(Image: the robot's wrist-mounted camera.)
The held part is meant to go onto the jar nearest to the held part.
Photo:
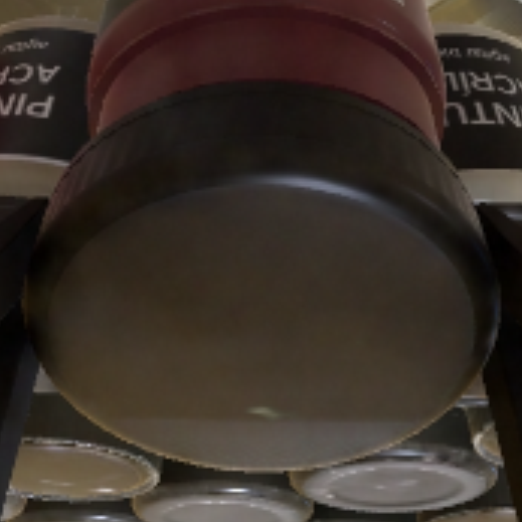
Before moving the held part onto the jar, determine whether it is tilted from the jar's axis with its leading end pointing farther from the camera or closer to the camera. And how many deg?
14.2° farther
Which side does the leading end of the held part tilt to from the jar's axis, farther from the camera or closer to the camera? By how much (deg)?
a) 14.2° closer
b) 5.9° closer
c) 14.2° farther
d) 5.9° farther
c
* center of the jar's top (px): (265, 198)
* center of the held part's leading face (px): (259, 261)
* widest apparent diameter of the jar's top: 360 px
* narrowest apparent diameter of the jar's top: 205 px
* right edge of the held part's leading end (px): (476, 262)
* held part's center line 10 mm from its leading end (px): (259, 314)
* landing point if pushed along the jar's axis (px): (259, 199)
